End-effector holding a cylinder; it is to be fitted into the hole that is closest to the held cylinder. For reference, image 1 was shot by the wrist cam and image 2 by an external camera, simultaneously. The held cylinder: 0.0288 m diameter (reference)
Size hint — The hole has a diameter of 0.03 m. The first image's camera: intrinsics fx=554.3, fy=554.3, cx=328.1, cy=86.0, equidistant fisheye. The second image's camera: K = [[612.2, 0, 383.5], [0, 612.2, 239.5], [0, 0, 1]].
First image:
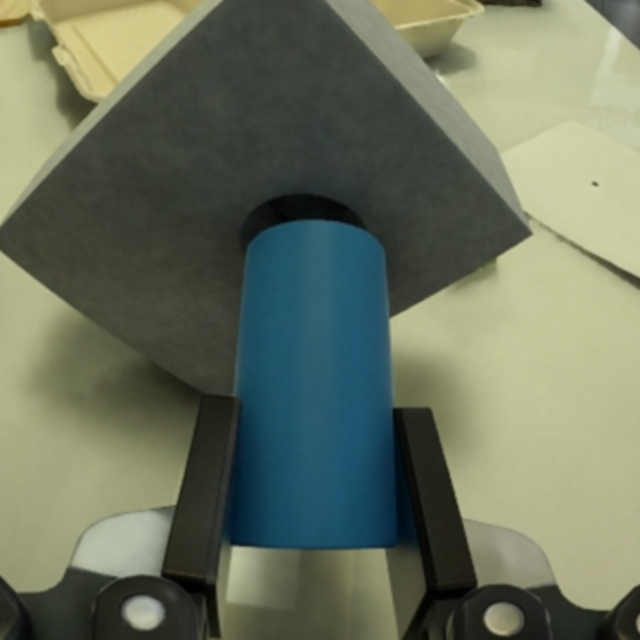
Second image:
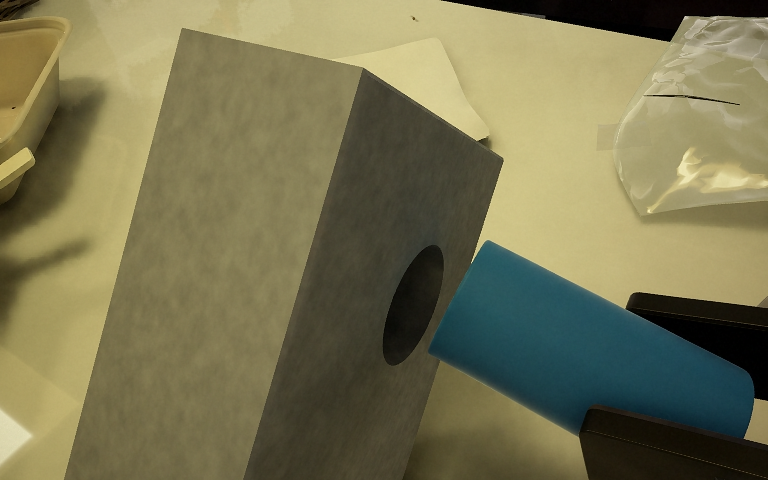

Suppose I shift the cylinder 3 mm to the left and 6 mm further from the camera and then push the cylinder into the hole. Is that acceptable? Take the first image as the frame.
No. Tilt the cylinder's tail end 16° nearer to the camera, pivoting on its leading end. Then make that move, and guide it straight in.
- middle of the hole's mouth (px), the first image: [304, 245]
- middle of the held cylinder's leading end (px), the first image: [315, 256]
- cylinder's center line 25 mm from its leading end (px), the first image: [314, 369]
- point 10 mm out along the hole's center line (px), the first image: [302, 276]
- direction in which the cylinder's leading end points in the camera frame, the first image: [0.00, -0.67, 0.74]
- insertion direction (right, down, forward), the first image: [0.01, -0.45, 0.90]
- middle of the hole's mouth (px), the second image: [415, 305]
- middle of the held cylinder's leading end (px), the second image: [457, 295]
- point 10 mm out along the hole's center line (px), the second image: [453, 320]
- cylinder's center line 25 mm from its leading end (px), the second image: [559, 350]
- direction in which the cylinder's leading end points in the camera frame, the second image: [-0.87, -0.46, 0.19]
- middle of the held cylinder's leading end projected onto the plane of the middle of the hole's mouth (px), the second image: [419, 281]
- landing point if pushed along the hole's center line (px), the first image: [317, 226]
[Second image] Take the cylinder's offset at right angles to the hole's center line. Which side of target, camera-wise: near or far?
Near.
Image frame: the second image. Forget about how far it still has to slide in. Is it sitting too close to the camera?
Yes
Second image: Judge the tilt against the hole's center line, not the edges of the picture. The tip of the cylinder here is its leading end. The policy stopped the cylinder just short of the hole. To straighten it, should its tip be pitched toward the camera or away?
Its tip should be pitched away from the camera.
